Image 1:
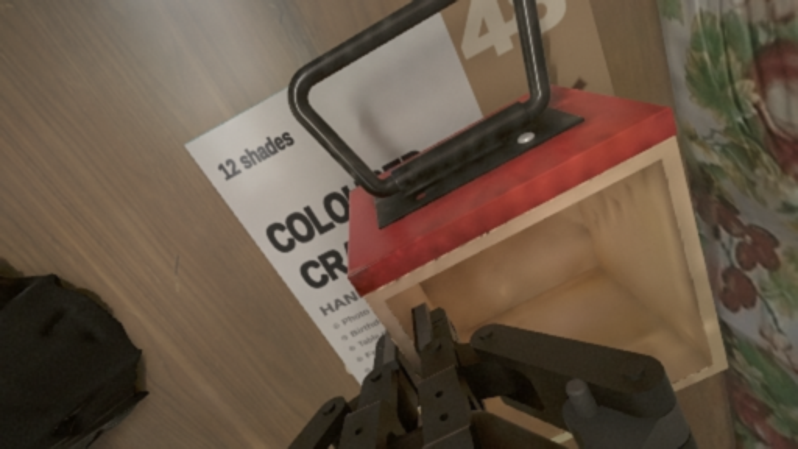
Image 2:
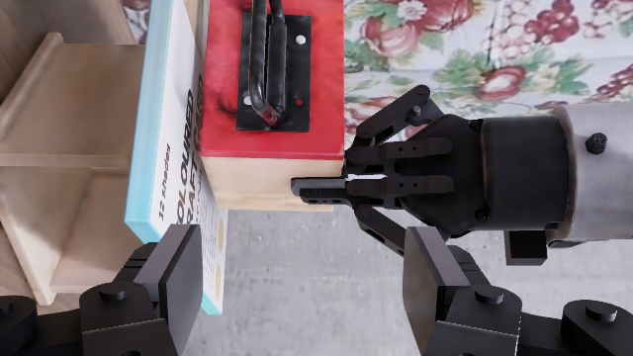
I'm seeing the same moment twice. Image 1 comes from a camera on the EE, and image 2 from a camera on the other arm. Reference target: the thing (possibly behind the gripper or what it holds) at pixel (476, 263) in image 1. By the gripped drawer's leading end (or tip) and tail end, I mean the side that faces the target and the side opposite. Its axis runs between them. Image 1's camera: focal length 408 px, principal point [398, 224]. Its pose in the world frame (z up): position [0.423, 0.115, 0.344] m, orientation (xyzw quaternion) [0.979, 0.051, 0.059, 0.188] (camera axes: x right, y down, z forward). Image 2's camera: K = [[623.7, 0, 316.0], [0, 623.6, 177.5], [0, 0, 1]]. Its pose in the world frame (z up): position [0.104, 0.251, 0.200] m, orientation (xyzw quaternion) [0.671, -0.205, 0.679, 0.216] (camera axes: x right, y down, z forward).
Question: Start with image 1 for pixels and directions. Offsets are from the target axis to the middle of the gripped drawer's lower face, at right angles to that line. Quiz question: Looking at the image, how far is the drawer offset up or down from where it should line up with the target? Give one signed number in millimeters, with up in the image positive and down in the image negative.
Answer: +25.3 mm
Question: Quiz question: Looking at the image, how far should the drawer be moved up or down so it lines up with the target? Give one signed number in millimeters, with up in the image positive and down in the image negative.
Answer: -25.3 mm
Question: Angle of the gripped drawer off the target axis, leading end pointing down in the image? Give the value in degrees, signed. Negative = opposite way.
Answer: -1
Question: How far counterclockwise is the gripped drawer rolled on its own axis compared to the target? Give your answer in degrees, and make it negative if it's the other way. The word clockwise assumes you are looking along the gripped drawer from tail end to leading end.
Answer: 1
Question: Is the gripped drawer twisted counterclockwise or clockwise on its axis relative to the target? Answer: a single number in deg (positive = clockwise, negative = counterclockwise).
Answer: -1
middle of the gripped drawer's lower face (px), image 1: [489, 230]
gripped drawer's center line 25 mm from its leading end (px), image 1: [503, 249]
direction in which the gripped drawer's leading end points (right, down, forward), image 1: [-0.10, -0.40, 0.91]
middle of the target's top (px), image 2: [207, 140]
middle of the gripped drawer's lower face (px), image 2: [214, 110]
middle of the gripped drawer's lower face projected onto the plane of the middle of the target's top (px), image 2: [204, 110]
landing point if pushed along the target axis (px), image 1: [485, 225]
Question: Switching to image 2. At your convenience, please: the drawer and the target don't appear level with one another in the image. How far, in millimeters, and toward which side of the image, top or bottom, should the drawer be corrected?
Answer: Toward the bottom, 22.5 mm
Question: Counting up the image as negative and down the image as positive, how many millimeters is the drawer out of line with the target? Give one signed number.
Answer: -22.5 mm
